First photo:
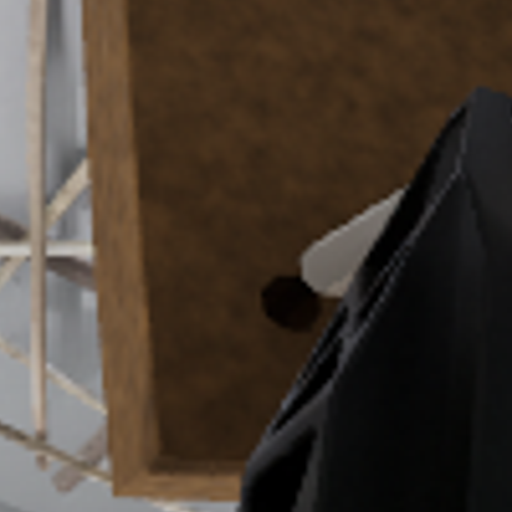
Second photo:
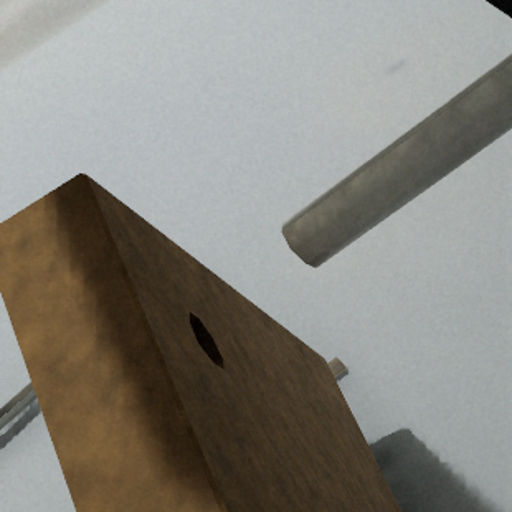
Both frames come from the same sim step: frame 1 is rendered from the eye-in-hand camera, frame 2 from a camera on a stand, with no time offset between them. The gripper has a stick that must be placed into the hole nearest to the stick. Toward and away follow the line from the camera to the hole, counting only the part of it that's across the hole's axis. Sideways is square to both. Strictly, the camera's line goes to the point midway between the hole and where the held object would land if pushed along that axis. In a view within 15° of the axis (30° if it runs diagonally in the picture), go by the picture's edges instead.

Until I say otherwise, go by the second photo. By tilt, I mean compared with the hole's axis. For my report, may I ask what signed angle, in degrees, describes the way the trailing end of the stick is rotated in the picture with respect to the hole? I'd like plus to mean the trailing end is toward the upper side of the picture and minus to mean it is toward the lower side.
+6.2°
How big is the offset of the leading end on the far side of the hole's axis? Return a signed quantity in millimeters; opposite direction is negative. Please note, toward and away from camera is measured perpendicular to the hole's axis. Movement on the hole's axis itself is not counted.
-1.4
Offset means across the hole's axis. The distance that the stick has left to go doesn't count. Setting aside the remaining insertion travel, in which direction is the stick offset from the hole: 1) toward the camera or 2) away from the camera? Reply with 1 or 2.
1
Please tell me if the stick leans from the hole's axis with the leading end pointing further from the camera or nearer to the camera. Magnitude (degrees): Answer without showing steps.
8.7° further
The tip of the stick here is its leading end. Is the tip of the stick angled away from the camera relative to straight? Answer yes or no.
yes
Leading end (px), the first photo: (327, 268)
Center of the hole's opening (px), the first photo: (292, 302)
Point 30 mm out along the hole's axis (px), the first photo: (400, 196)
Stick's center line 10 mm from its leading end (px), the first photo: (365, 246)
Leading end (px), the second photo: (298, 246)
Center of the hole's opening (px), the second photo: (206, 340)
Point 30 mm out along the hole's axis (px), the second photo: (406, 228)
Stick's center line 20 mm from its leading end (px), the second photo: (424, 153)
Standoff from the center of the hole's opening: 17.5 mm
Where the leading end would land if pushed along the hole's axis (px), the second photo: (185, 310)
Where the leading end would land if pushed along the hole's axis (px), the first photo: (268, 326)
